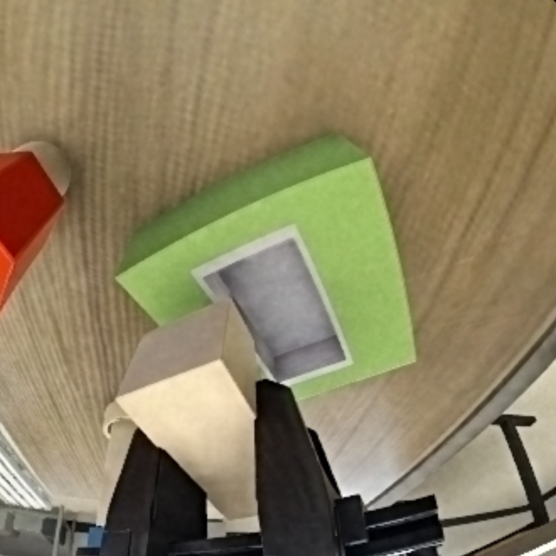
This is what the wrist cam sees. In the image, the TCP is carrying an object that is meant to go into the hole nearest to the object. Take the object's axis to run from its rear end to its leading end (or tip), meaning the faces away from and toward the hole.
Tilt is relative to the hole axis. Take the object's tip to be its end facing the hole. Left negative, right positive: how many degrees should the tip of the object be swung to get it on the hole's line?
-4°
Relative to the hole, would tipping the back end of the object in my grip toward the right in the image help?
Yes
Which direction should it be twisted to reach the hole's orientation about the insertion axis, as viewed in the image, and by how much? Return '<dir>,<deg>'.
counterclockwise,2
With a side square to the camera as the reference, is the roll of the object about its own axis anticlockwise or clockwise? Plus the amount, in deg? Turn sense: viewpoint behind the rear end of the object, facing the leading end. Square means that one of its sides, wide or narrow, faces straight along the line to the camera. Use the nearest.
Anticlockwise, 31°
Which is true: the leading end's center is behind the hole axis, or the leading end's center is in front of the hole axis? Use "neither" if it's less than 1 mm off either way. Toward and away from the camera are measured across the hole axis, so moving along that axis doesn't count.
In front
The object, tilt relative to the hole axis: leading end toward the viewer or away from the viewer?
Away
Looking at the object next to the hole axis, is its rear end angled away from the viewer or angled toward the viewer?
Toward
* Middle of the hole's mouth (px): (284, 322)
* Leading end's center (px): (232, 392)
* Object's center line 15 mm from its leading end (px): (228, 425)
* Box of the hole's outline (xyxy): [202, 236, 346, 383]
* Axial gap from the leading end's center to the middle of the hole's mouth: 35.2 mm
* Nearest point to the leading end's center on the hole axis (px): (297, 392)
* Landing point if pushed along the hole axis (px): (230, 321)
